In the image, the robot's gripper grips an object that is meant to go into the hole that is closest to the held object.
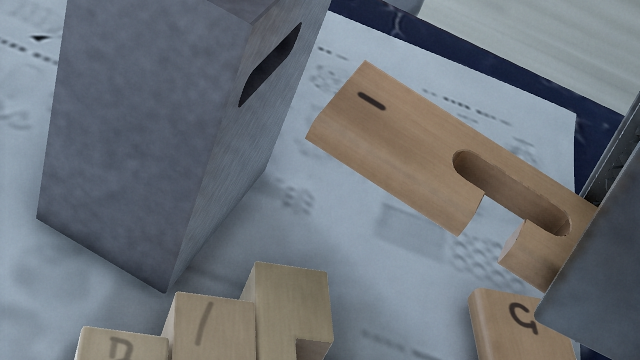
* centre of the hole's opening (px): (271, 63)
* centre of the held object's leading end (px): (335, 97)
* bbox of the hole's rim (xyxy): [238, 22, 301, 107]
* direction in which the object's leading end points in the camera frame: [-0.84, -0.54, 0.07]
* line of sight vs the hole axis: 78°
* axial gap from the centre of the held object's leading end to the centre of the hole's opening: 17.2 mm
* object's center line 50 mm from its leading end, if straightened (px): (528, 203)
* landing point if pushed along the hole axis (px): (271, 62)
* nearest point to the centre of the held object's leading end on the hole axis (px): (335, 98)
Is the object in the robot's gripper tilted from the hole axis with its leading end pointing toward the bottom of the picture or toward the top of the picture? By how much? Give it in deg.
up, 4°
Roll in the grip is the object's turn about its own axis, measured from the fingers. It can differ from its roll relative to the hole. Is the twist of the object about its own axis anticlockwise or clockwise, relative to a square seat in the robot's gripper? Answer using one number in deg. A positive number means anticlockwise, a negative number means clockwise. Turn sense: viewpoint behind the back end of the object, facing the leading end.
+1
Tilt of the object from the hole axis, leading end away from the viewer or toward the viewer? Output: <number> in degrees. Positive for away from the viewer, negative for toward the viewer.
-1
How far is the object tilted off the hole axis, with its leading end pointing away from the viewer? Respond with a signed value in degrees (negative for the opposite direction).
-1
